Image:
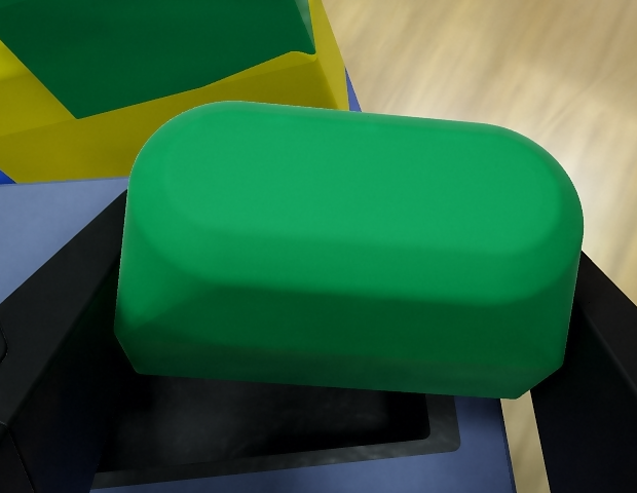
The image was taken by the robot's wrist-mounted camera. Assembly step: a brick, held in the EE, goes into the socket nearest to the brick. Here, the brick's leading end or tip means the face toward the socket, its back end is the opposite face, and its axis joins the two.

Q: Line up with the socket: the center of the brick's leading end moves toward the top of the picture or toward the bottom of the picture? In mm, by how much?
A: down, 10.2 mm
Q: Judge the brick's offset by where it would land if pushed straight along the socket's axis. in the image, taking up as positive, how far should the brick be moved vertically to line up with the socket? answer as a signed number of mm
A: -10.2 mm
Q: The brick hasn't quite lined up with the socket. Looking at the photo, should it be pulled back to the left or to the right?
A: It should be pulled back to the left.
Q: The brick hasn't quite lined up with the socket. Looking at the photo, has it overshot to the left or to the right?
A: It has overshot to the right.
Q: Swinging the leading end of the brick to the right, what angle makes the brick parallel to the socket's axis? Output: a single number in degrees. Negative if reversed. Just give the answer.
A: 1
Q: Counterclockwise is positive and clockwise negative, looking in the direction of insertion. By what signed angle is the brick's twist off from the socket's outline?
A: -9°
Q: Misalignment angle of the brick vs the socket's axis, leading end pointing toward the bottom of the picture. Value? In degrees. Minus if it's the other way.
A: 7
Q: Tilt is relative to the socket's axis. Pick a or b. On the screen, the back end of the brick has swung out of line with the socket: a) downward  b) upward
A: b
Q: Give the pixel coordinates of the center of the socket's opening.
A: [241, 363]
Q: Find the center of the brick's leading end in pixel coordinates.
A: [334, 297]
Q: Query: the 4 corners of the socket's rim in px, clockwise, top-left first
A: [56, 290], [406, 263], [431, 438], [53, 477]
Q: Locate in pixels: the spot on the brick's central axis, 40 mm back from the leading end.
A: [365, 179]
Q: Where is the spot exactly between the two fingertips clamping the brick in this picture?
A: [329, 227]
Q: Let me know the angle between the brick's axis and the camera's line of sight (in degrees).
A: 22°
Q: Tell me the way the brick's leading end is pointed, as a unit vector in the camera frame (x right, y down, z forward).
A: [-0.09, 0.43, 0.90]
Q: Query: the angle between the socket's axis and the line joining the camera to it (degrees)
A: 10°
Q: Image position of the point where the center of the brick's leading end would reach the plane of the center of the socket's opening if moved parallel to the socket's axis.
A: [330, 309]
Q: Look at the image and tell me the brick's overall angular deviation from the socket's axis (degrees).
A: 7°
